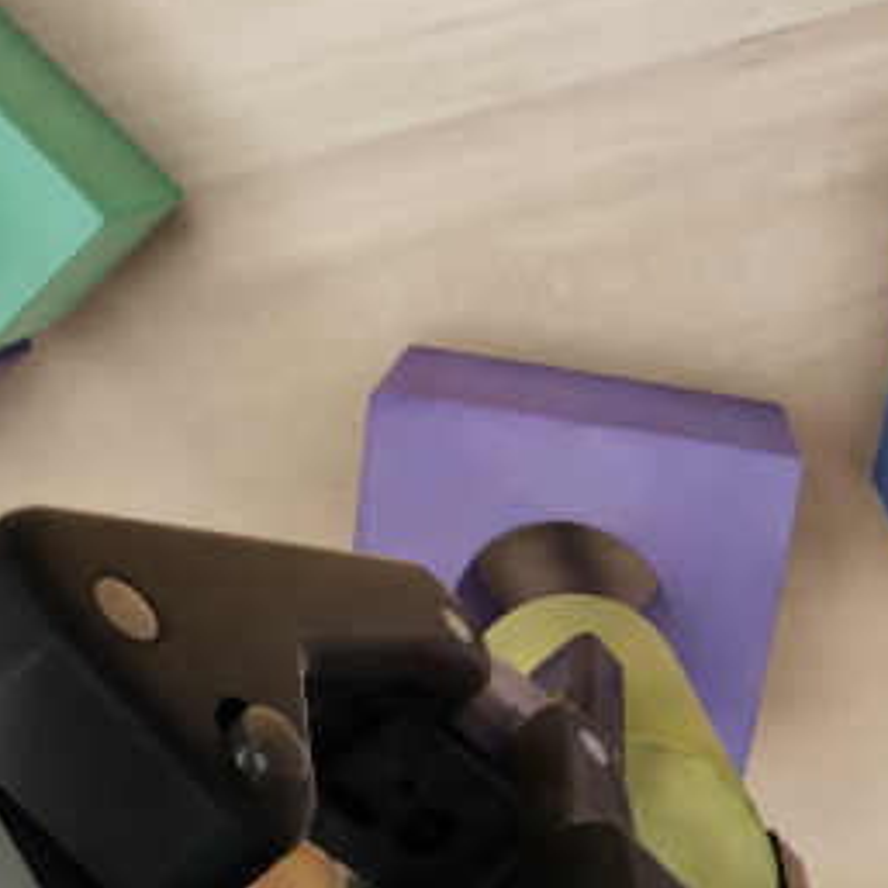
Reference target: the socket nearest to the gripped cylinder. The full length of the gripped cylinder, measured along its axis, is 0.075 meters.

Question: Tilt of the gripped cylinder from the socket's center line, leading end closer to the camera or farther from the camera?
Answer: Farther
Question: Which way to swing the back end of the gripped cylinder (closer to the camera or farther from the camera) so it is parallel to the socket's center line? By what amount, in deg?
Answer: 12° farther
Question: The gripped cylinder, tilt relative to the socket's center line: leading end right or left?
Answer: Left
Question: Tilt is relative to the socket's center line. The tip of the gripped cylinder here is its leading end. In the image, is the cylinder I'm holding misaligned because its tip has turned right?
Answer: No
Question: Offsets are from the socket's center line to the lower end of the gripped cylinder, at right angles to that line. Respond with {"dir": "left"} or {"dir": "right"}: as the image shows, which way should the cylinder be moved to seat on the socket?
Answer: {"dir": "left"}
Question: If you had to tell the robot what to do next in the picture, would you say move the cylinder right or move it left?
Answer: I'd say move it left.
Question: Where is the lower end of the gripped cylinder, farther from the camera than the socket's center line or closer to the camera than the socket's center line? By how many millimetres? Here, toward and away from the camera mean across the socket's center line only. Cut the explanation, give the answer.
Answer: 5 mm farther
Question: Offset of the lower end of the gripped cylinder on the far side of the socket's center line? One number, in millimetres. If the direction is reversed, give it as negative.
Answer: 5
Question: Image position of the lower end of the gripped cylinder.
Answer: (570, 706)
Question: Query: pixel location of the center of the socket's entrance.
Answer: (559, 623)
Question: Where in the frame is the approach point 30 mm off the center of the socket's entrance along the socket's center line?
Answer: (546, 704)
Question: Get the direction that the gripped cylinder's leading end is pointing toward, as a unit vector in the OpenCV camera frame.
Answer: [-0.13, -0.07, 0.99]
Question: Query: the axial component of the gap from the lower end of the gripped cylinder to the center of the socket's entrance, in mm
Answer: 20
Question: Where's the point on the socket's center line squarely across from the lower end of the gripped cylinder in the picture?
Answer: (551, 674)
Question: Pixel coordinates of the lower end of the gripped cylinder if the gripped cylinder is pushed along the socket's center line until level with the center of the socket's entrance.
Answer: (577, 653)
